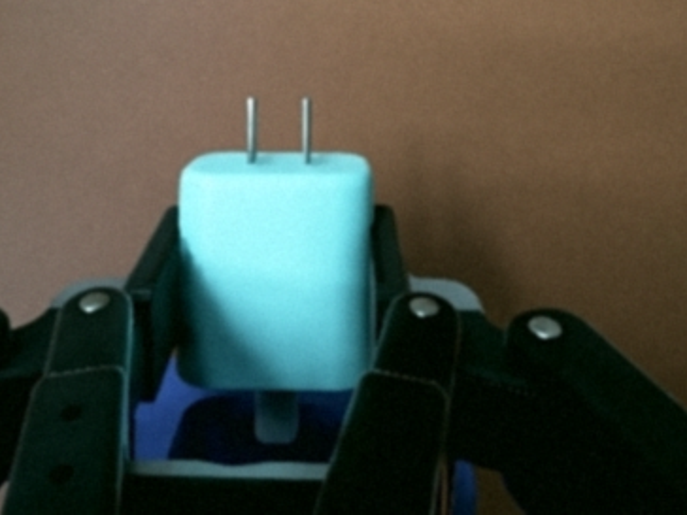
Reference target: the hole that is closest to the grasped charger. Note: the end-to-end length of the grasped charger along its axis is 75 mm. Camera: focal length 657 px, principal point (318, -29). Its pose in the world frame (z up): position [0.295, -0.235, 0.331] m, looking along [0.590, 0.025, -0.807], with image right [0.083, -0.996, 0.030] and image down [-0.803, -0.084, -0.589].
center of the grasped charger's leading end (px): (276, 439)
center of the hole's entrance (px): (274, 442)
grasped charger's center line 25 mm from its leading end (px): (277, 320)
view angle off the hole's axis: 58°
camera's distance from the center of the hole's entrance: 17.9 cm
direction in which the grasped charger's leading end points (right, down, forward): [-0.01, 0.99, -0.11]
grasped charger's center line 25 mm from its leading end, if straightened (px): (286, 322)
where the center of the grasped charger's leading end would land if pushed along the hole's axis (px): (275, 441)
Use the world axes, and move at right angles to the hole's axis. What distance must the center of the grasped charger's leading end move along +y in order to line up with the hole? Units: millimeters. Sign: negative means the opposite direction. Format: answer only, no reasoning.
+0.2
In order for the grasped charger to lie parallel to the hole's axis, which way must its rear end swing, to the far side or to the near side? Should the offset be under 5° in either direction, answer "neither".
neither
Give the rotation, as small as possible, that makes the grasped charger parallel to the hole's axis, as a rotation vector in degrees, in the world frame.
[2, -2, -4]
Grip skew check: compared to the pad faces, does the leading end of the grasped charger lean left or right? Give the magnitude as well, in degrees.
0°
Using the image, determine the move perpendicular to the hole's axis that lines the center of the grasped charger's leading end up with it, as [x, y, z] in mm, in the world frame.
[-0.2, 0.2, 0.2]
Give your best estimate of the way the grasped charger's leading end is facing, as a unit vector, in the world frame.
[-0.86, -0.08, -0.50]
